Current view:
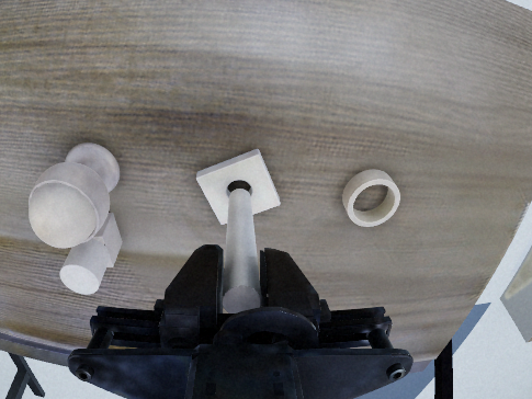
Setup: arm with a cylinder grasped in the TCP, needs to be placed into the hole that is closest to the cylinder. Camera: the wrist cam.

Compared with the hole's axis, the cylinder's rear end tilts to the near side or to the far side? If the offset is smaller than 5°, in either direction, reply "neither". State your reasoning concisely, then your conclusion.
If it were straight, the cylinder would be seen about 33° from end-on
It's seen about 19° from end-on
Its rear end leans 33 - 19 = 14° to the near side, so its leading end points to the far side
Answer: near side
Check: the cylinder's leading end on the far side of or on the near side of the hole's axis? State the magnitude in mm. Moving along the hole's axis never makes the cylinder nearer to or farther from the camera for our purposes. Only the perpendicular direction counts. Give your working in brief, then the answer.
Leading end at [239, 198], hole at [239, 191]
Gap along the axis ≈ 4.9 mm
Pushed straight in, it lands at [239, 195]
Its miss has a component of 3.6 px to the far side
Scale that way ≈ 1.24 px/mm
Offset = 3.6 / 1.24 = 2.9 mm
Answer: far side, 2.9 mm
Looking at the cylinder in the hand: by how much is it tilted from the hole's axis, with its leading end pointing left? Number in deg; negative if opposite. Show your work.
Leading end at [239, 198]
50 mm back along its center line: [241, 228]
If it were straight, that would be at [241, 247]
The difference has a component of 0.9 px right
At about 1.82 px/mm, that's 0.9 / 1.82 = 0.5 mm
Its rear end leans asin(0.5 / 50) = 1° that way, so its leading end points left
Answer: 1
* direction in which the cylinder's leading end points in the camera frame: [0.05, -0.22, 0.97]
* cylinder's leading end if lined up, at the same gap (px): [239, 195]
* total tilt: 14°
